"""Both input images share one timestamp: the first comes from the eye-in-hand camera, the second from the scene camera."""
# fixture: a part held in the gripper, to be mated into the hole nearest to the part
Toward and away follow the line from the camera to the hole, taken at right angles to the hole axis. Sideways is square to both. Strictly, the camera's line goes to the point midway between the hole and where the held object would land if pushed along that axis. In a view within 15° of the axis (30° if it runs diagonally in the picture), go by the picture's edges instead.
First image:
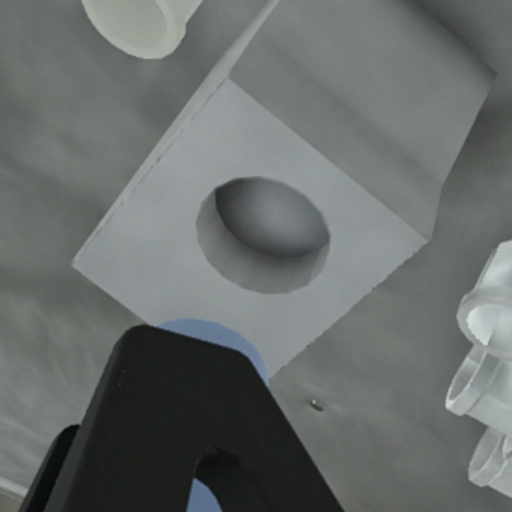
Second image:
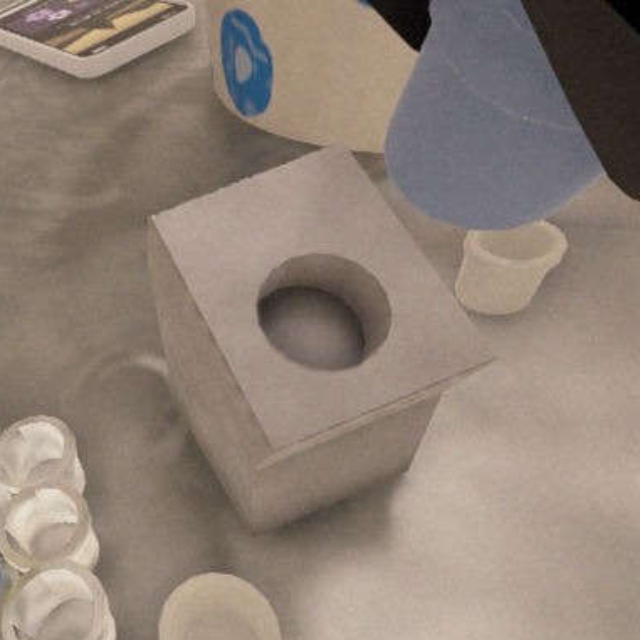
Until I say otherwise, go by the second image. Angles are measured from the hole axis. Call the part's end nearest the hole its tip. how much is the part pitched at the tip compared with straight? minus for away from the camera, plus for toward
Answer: -6.1°
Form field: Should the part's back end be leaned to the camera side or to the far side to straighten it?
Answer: The back end should be leaned 6.1° to the far side.
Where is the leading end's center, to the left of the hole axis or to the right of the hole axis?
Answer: Right
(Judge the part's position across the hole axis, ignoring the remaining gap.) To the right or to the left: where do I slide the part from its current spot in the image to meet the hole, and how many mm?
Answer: To the left, 3.6 mm
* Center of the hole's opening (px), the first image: [262, 237]
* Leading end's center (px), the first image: [199, 370]
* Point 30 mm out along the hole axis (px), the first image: [204, 363]
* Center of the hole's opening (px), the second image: [323, 309]
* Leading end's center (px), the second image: [481, 151]
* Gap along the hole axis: 35.4 mm
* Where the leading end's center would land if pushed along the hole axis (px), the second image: [341, 324]
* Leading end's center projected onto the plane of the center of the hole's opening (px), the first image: [269, 218]
